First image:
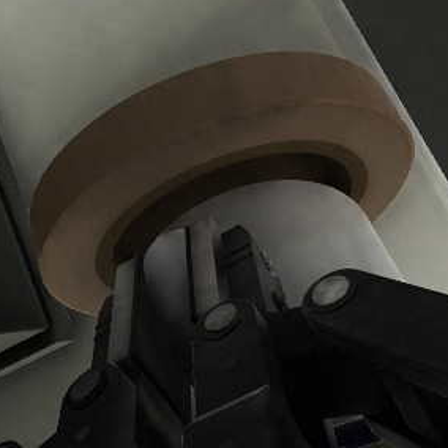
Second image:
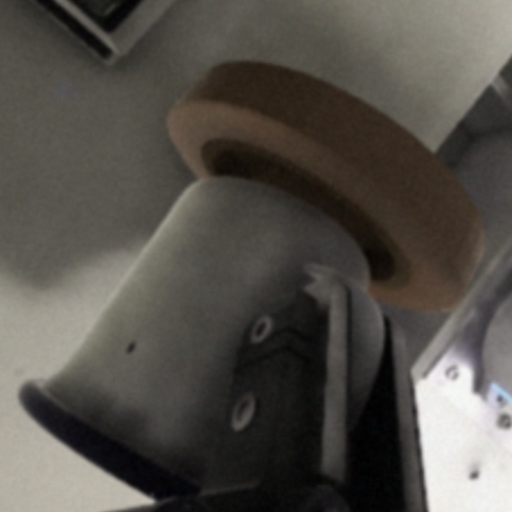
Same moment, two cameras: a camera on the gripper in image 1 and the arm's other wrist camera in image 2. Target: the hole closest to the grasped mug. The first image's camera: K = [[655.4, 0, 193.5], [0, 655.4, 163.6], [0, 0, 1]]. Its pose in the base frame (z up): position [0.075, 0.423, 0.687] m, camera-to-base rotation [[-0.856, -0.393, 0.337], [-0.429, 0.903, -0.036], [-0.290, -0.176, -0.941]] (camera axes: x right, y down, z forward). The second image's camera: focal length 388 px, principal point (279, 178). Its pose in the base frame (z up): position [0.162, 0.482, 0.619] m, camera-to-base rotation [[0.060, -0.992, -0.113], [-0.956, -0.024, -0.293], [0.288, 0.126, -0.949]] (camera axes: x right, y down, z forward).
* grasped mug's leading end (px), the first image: (250, 261)
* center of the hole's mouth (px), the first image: (234, 230)
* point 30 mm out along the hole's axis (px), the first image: (268, 313)
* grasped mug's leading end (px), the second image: (275, 236)
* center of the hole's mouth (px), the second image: (297, 220)
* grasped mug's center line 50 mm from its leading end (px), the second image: (215, 358)
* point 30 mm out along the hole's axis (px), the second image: (254, 285)
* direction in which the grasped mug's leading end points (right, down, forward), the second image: [0.40, -0.75, 0.53]
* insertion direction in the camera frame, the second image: [0.54, -0.76, 0.35]
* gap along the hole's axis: 9 mm
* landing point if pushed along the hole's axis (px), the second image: (287, 219)
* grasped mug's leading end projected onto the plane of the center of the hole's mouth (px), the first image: (241, 238)

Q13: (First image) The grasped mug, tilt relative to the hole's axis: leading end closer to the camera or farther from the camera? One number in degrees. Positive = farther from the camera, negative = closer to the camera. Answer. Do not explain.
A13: 13

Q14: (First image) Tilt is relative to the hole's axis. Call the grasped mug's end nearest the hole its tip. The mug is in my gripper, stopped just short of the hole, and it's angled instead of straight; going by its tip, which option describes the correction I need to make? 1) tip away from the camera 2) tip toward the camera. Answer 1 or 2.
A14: 2

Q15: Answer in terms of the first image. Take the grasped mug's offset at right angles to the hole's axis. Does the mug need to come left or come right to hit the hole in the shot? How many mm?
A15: Left, 1 mm

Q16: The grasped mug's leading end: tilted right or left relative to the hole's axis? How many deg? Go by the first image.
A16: 0°

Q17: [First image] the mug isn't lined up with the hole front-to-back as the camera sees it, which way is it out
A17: back, away from the camera

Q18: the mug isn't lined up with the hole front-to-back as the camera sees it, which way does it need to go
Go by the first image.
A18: forward, toward the camera
